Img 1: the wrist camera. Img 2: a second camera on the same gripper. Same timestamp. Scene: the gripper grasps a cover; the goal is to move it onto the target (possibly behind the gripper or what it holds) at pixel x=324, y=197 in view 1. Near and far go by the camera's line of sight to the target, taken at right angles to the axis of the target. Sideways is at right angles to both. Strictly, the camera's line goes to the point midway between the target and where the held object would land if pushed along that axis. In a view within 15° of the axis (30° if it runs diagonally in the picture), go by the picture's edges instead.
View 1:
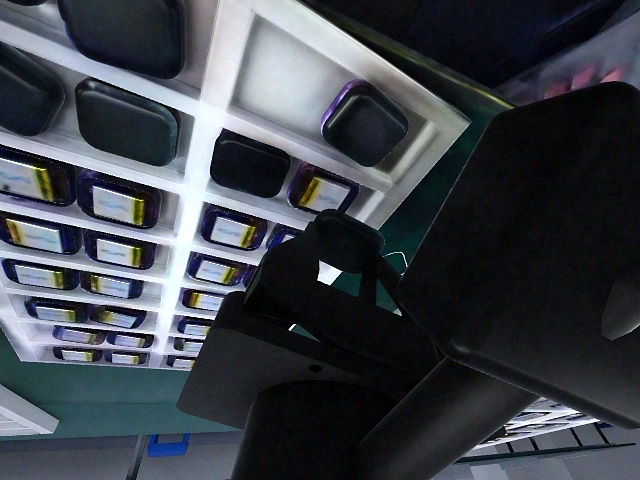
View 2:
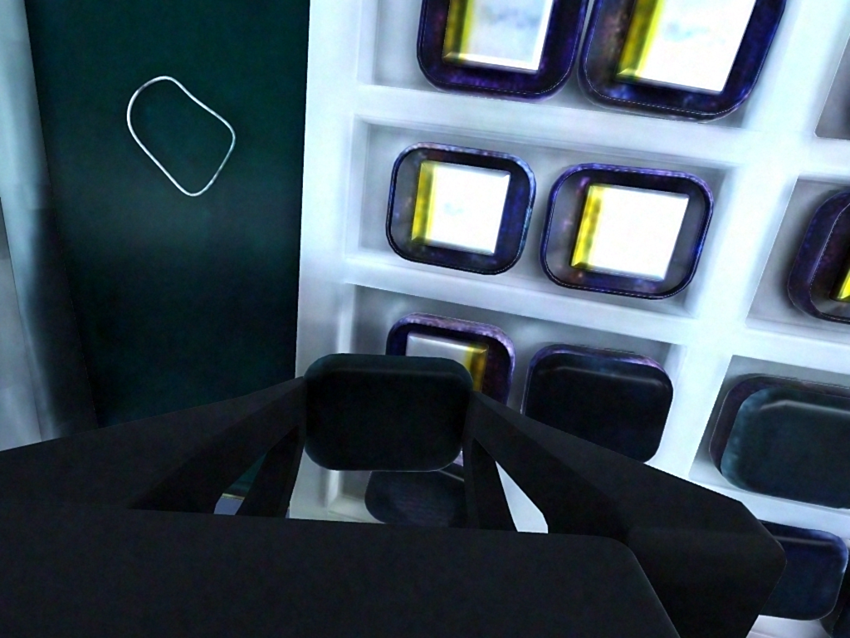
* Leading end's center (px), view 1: (342, 243)
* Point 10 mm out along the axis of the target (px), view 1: (325, 207)
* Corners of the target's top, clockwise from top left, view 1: (313, 176), (351, 190), (333, 216), (297, 205)
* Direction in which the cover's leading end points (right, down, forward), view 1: [0.13, -0.54, 0.83]
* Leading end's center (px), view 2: (387, 414)
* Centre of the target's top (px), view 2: (442, 375)
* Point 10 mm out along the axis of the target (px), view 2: (437, 386)
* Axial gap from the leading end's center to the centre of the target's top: 38.3 mm
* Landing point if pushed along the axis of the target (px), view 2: (416, 363)
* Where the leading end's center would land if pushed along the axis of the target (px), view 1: (334, 204)
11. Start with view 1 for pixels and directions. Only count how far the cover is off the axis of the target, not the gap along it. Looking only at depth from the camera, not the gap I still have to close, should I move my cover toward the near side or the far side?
Toward the near side.
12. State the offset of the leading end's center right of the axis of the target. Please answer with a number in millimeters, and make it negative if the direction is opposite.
6.4
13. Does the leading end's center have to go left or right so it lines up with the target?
Left
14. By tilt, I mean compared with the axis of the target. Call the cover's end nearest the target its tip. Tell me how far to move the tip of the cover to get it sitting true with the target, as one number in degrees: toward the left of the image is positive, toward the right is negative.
10°
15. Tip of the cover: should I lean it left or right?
Left.
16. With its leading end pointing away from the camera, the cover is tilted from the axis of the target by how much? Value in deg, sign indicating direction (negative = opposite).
16
